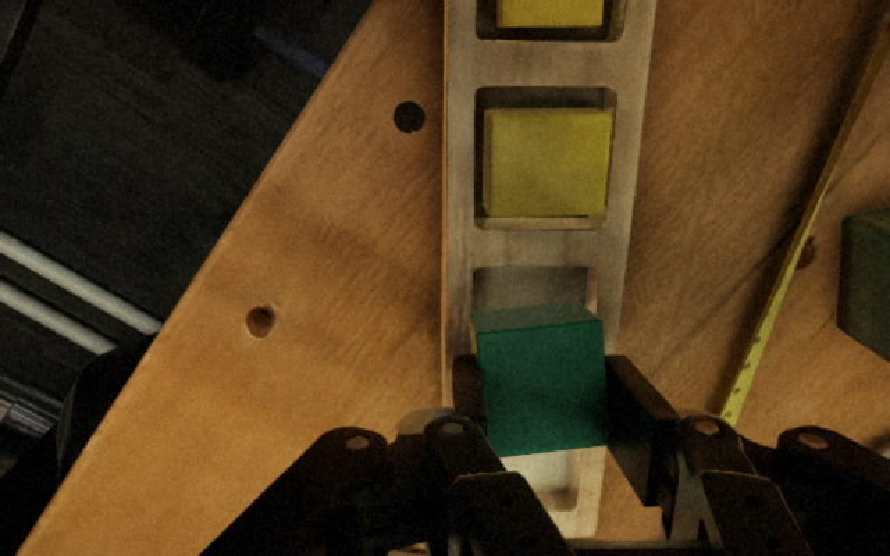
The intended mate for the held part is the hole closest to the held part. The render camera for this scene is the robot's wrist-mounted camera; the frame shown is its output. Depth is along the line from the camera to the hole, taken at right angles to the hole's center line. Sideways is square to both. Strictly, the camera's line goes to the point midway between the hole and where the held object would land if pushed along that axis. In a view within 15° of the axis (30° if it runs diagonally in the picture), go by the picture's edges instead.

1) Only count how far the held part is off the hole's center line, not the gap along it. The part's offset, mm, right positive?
-5 mm
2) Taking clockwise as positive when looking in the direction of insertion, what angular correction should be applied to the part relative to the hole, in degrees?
6°
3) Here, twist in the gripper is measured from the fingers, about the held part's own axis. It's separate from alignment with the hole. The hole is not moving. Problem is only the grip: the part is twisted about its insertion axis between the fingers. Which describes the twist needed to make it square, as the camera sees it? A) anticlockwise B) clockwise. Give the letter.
B
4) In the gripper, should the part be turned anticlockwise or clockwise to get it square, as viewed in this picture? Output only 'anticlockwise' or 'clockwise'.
clockwise
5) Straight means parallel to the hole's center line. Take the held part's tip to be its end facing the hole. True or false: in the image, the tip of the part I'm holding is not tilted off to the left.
False
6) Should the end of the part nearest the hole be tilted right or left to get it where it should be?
right
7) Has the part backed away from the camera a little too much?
Yes
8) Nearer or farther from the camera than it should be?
farther
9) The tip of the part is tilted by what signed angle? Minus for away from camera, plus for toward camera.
-10°
